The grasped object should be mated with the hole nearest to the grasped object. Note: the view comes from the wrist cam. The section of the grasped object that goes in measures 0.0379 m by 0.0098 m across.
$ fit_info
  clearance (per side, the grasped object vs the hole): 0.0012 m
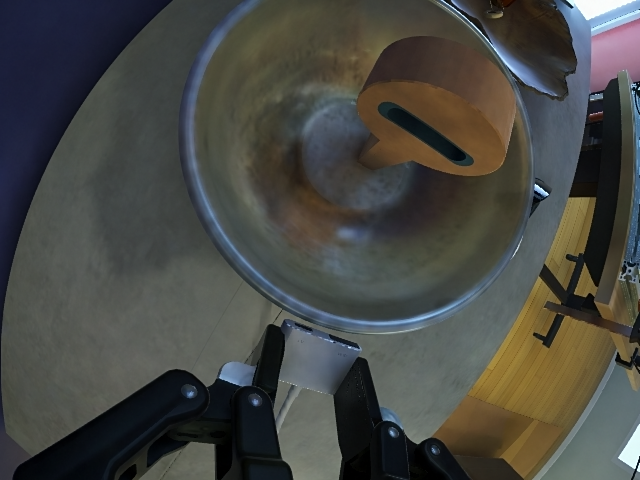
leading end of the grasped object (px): (325, 333)
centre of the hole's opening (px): (428, 135)
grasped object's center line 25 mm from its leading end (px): (301, 380)
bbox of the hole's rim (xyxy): [387, 108, 465, 160]
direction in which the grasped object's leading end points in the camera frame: [0.43, -0.90, 0.01]
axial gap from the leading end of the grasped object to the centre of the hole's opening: 94.2 mm
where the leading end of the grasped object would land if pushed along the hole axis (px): (416, 138)
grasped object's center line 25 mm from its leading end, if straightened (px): (301, 379)

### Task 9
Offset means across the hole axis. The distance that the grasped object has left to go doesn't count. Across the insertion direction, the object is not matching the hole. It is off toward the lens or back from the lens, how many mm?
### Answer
Back from the lens, 7.4 mm.

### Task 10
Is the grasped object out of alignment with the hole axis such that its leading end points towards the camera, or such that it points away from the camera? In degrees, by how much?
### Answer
1° away

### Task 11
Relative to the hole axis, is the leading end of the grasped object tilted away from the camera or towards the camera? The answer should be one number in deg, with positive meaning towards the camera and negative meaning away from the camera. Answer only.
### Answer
-1

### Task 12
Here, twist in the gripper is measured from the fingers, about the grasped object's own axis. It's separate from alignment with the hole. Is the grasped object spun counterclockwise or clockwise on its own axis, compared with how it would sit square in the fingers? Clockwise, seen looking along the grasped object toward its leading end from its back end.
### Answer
clockwise

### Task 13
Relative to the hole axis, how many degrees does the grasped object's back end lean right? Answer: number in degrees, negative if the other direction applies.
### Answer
0

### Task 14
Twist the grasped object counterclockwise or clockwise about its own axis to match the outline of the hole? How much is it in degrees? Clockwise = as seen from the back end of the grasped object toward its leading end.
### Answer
1° counterclockwise
